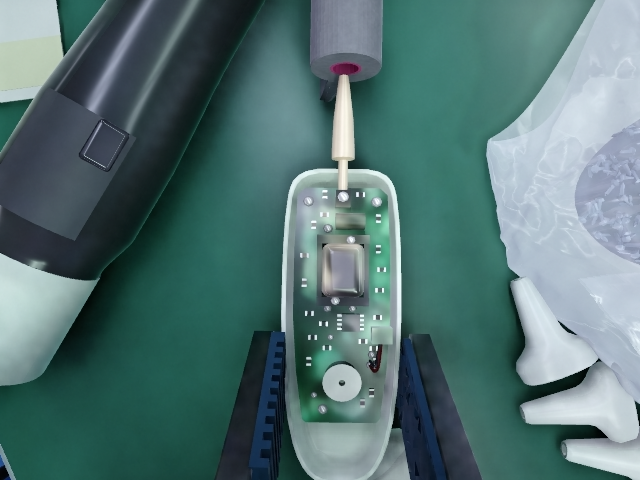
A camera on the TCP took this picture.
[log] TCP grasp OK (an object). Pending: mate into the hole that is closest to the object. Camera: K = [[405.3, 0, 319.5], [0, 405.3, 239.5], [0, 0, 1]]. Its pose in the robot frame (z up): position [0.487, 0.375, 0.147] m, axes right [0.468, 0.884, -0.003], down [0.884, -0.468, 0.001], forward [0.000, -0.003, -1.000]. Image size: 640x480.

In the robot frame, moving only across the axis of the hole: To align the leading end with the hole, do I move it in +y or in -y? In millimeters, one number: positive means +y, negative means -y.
0.3
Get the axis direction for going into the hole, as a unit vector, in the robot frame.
[-0.88, 0.48, 0.00]
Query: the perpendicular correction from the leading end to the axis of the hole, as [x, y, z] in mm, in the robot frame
[0.2, 0.3, 2.3]
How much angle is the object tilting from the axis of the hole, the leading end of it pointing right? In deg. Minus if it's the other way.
0
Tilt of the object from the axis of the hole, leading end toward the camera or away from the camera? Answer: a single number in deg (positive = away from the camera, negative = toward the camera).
1
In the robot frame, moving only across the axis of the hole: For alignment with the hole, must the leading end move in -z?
No
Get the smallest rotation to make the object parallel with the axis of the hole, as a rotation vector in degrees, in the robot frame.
[0, 1, 0]
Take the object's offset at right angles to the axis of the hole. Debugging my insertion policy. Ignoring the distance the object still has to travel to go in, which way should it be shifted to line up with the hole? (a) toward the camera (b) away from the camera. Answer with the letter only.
a
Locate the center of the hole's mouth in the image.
(345, 68)
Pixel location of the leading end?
(343, 76)
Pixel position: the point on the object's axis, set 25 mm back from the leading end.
(343, 160)
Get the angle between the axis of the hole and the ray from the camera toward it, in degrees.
67
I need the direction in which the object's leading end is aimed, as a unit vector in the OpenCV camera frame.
[0.01, -1.00, 0.02]
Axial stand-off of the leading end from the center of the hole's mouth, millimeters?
1.3 mm
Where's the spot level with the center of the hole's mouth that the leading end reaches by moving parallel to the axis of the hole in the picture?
(343, 72)
